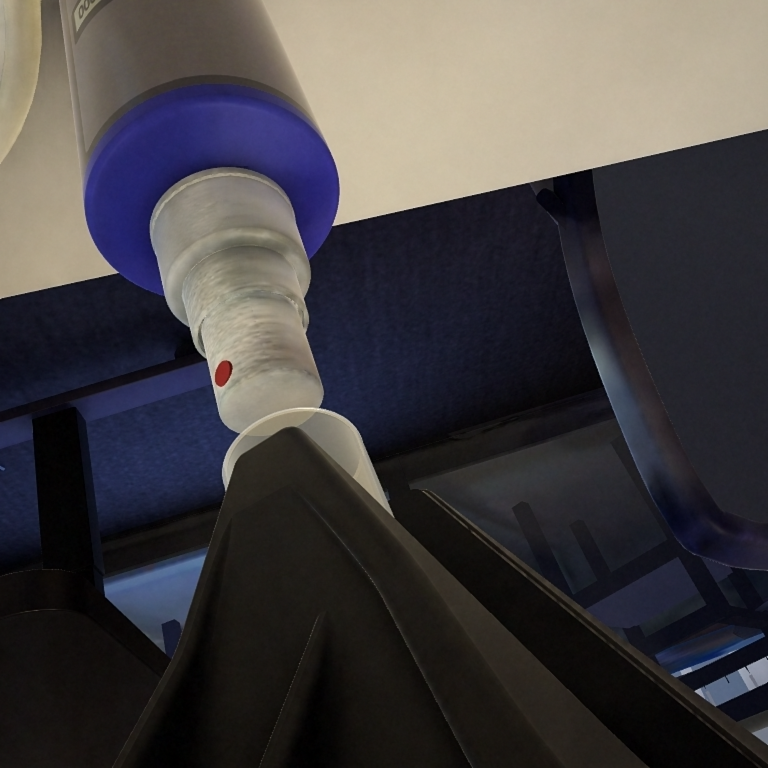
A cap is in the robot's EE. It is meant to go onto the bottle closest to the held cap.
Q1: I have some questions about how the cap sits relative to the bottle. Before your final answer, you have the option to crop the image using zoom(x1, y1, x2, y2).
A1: zoom(160, 340, 400, 580)
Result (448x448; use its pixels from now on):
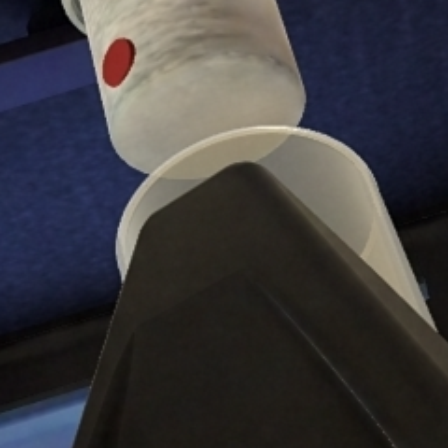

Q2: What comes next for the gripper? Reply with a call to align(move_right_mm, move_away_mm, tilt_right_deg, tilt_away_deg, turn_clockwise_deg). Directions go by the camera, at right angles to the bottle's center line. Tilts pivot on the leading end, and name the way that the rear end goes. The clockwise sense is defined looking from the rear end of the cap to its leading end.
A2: align(-0.7, -0.4, 0, 17, 0)
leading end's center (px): [251, 232]
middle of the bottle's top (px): [211, 124]
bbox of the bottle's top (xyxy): [112, 59, 306, 184]
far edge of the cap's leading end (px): [278, 322]
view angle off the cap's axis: 42 degrees
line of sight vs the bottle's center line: 54 degrees
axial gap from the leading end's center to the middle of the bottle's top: 11 mm
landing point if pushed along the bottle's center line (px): [220, 124]
